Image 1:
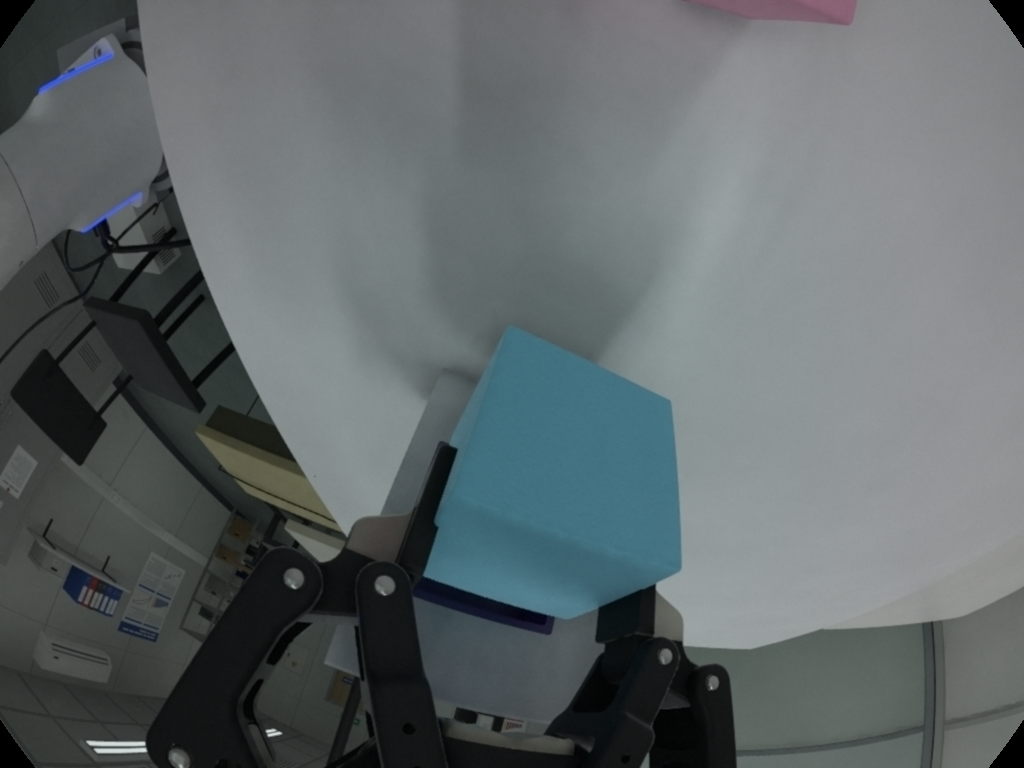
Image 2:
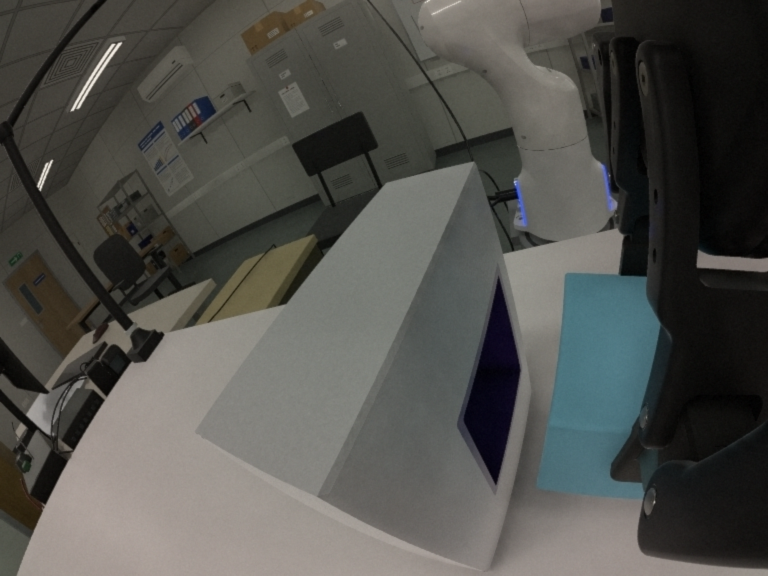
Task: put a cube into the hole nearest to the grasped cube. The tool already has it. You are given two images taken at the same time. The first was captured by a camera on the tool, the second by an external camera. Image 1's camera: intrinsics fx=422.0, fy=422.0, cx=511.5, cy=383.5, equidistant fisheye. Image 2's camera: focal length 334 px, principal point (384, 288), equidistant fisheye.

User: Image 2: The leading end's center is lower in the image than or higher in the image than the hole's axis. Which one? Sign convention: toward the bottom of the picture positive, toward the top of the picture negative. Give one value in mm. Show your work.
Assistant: Leading end at (555, 388), hole at (501, 387)
Gap along the axis ≈ 21.1 mm
Pushed straight in, it lands at (500, 387)
Its miss has a component of 0.2 px toward the top of the picture
Scale that way ≈ 2.59 px/mm
Offset = 0.2 / 2.59 = 0.1 mm
Answer: -0.1
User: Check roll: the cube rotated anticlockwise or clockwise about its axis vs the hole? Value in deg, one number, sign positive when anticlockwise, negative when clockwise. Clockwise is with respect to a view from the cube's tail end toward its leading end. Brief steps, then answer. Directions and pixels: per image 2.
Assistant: Across its leading end, its midline runs from (540, 464) to (562, 327)
Matched to the hole, that would run from (540, 464) to (562, 327)
So it's rolled about 0°
Answer: 0
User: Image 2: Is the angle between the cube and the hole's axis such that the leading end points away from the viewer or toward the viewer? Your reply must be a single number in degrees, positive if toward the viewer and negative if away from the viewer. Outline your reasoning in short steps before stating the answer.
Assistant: If it were straight, the cube would be seen about 86° from end-on
It's seen about 89° from end-on
Its tail end leans 89 - 86 = 3° away from the viewer, so its leading end points toward the viewer
Answer: 3
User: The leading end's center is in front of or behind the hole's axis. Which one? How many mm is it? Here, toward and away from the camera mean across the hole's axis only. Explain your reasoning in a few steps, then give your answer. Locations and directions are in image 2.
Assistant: Image 2: leading end at (555, 388), hole at (501, 387)
Image 1: leading end at (507, 523), hole at (491, 536)
Let g be the gap along the axis, d the offset away from image 2's camera, and s the offset downward in image 2
s ≈ -0.1 mm
In image 2 it looks 20.4 mm out along the axis: 0.97 g + 0.23 d = 20.4
In image 1 it looks 0.5 mm across the axis (right is positive): -0.87 d + 0.49 s = 0.5
Solving: g = 21.2 mm, d = -0.6 mm
Answer: 0.6 mm in front
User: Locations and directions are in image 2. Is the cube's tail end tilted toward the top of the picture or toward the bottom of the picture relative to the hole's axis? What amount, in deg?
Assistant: 6 deg down
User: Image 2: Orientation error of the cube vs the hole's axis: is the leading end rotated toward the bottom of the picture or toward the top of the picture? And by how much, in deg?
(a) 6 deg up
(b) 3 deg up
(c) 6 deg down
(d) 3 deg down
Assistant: a
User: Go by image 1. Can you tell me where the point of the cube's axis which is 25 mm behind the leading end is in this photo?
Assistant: (535, 494)
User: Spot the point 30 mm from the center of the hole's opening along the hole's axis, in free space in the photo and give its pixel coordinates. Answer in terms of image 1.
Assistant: (514, 514)
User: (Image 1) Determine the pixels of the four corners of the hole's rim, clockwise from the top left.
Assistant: (444, 448), (570, 494), (545, 626), (396, 581)
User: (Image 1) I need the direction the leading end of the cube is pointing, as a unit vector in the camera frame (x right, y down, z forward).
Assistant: [-0.37, 0.62, 0.69]
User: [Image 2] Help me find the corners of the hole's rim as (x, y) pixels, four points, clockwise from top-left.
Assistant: (498, 273), (520, 369), (496, 486), (462, 420)
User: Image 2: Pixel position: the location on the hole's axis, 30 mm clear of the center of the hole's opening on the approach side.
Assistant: (578, 388)
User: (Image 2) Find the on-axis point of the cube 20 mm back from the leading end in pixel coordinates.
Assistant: (606, 392)
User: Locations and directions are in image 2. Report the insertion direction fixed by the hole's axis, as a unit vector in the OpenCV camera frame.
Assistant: [-0.84, 0.07, 0.55]
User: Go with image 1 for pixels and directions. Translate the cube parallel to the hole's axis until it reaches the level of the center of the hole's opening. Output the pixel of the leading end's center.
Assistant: (492, 537)
